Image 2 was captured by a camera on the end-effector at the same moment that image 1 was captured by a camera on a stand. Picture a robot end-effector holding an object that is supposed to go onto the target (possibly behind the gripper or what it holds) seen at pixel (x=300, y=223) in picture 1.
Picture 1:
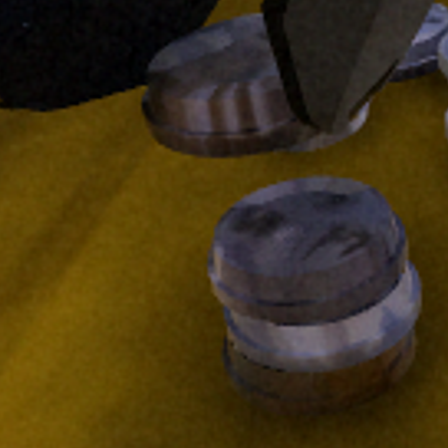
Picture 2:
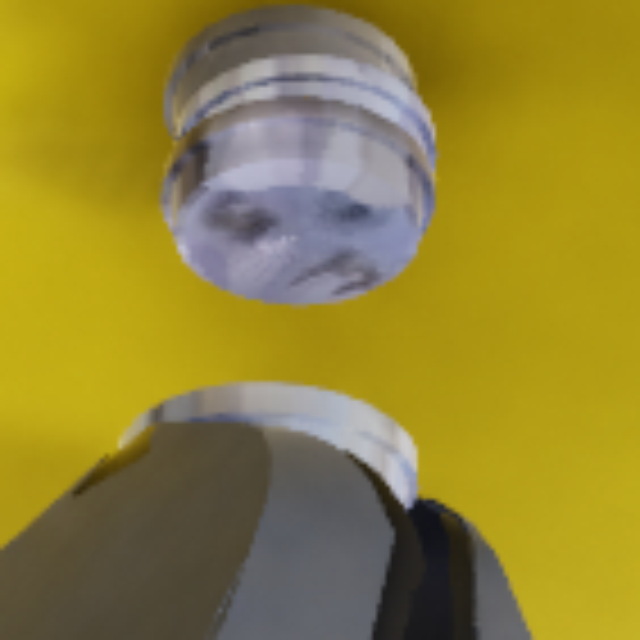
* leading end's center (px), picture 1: (257, 104)
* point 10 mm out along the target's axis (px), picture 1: (287, 155)
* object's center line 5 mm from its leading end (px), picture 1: (248, 65)
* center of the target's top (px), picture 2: (297, 237)
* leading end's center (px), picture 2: (267, 455)
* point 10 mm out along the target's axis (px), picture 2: (296, 327)
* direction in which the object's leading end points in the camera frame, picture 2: [0.03, -0.78, 0.63]
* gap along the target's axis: 20 mm
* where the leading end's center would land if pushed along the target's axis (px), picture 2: (271, 267)
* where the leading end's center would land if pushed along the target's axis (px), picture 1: (286, 247)
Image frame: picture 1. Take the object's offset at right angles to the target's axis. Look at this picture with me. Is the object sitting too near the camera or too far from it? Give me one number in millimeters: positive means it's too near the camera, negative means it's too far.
+5 mm
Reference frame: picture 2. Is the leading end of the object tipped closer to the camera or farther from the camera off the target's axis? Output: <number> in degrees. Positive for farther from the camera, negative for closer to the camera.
0.5
